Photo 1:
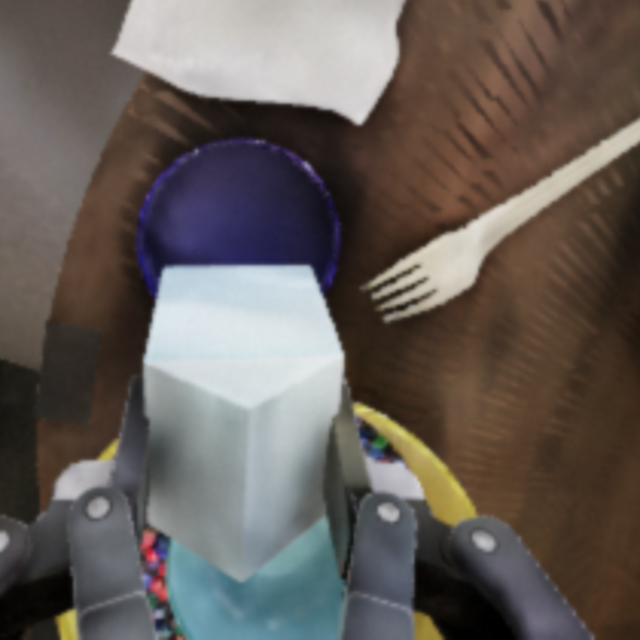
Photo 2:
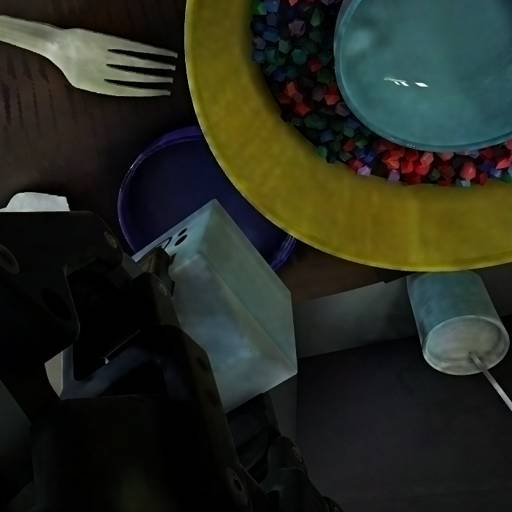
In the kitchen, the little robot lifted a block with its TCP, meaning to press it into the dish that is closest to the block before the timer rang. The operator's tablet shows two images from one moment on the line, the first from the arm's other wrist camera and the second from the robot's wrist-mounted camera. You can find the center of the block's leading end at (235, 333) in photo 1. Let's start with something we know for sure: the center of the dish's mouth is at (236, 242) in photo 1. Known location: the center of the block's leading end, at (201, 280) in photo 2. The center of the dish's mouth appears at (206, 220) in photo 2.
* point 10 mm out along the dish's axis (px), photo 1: (234, 247)
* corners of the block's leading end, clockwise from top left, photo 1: (162, 264), (310, 264), (301, 394), (164, 398)
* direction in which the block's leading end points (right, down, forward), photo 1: [-0.10, -0.33, 0.94]
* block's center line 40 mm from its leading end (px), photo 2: (188, 330)
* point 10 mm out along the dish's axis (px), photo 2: (203, 231)
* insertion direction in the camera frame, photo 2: [0.15, -0.57, 0.81]
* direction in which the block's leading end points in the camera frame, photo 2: [0.10, -0.35, 0.93]
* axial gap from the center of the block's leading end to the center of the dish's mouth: 6.9 cm
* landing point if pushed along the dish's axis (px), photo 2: (223, 193)
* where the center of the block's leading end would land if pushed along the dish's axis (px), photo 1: (252, 279)
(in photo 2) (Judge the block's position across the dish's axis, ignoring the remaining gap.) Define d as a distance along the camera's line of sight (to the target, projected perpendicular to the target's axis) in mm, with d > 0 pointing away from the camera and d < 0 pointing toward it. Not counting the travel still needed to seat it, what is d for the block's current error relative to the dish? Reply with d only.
-18
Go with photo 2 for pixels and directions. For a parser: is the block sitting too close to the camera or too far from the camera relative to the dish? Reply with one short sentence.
It is too close to the camera.
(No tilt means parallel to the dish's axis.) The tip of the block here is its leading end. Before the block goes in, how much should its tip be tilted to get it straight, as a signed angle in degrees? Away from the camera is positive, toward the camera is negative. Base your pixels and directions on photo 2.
-15°
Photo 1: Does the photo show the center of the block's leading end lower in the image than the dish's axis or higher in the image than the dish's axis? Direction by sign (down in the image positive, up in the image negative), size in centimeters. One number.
+1.7
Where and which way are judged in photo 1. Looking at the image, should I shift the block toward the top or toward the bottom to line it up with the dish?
Shift it toward the top of the image.
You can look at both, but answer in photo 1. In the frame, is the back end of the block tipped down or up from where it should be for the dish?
down
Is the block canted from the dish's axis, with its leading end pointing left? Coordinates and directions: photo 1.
yes
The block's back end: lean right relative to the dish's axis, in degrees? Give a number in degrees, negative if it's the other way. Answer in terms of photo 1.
+9
